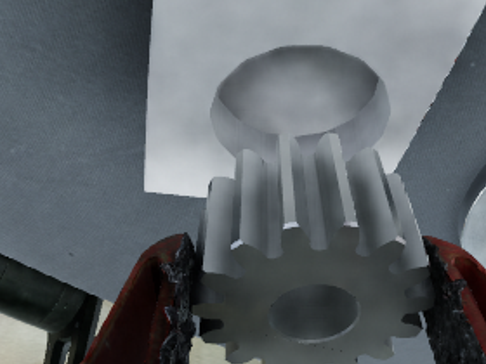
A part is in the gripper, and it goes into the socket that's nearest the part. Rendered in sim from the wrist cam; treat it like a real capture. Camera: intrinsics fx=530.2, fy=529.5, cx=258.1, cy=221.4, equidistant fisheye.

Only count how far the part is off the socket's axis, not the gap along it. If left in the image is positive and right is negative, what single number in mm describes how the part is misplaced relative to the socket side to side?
+0.9 mm
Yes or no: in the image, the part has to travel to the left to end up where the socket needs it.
No
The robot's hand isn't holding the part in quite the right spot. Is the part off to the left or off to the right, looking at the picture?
It's off to the left.
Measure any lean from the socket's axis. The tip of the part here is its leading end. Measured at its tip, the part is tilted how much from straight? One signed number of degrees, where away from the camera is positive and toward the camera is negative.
+14°
